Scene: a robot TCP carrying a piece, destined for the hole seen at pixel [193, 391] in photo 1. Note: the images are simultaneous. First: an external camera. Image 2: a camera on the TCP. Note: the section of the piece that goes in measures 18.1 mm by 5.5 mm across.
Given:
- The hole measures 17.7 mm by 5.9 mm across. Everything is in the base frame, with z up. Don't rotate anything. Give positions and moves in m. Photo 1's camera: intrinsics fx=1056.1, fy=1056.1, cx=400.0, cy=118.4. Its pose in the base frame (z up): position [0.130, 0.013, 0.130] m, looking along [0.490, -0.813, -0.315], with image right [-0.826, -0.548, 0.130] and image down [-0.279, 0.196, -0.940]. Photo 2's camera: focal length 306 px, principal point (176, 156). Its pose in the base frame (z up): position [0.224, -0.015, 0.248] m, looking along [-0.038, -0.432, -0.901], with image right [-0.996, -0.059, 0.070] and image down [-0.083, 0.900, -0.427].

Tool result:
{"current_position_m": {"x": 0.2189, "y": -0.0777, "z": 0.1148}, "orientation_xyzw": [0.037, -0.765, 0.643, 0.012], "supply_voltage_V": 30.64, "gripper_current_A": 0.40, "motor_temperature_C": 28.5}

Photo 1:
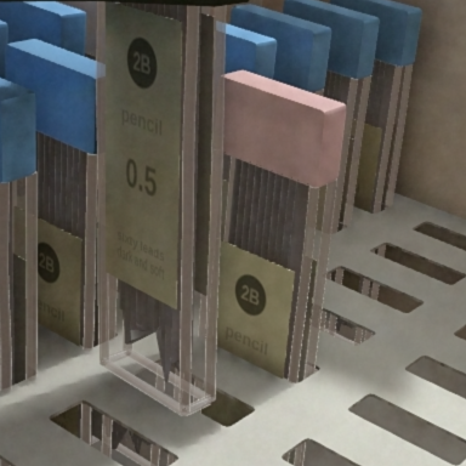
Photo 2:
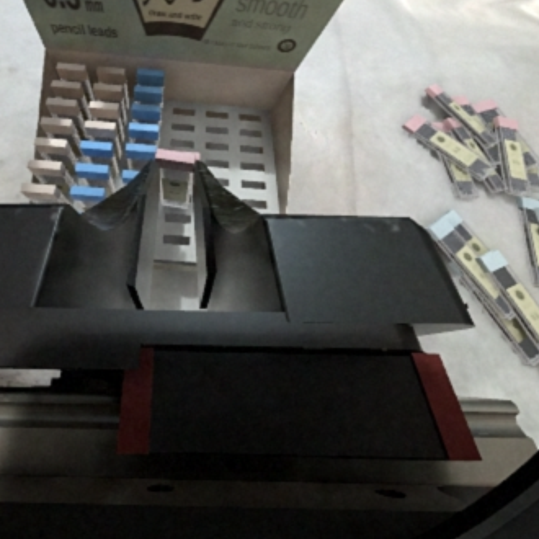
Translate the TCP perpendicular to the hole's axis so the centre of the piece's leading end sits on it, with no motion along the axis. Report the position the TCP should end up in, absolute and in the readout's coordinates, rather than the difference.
{"x": 0.2164, "y": -0.0824, "z": 0.1148}
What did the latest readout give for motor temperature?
28.5 C
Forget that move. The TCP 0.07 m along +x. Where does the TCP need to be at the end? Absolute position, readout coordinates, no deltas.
{"x": 0.2889, "y": -0.0777, "z": 0.1148}
